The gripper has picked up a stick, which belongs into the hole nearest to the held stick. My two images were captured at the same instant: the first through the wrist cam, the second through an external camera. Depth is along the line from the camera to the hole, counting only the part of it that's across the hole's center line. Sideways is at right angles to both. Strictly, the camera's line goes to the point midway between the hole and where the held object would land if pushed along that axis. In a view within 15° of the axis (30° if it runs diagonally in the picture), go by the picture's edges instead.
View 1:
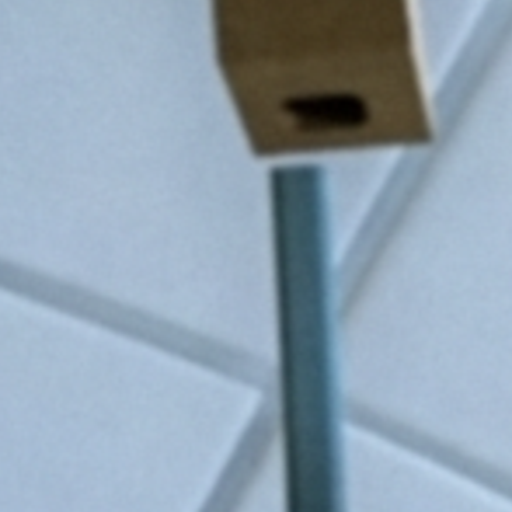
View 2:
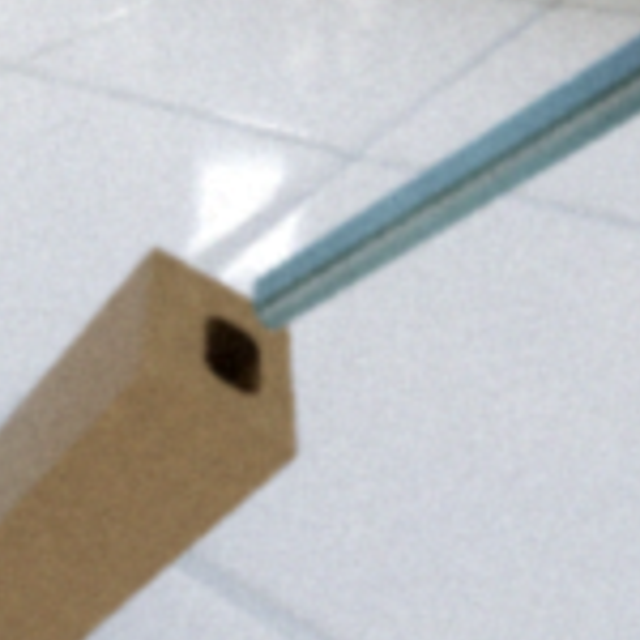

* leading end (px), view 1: [299, 171]
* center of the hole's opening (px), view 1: [323, 113]
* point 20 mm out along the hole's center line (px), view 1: [341, 320]
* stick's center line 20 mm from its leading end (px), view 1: [312, 409]
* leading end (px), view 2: [265, 304]
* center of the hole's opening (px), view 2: [233, 354]
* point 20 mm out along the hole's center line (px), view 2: [406, 182]
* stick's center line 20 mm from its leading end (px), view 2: [511, 152]
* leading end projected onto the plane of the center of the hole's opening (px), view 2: [210, 360]
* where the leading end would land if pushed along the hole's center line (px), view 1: [292, 100]

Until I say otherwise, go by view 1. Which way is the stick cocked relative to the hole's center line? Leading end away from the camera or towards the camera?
towards

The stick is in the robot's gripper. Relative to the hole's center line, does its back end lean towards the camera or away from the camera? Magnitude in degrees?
away, 12°

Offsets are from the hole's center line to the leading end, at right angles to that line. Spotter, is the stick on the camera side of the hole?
Yes

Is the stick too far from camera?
No
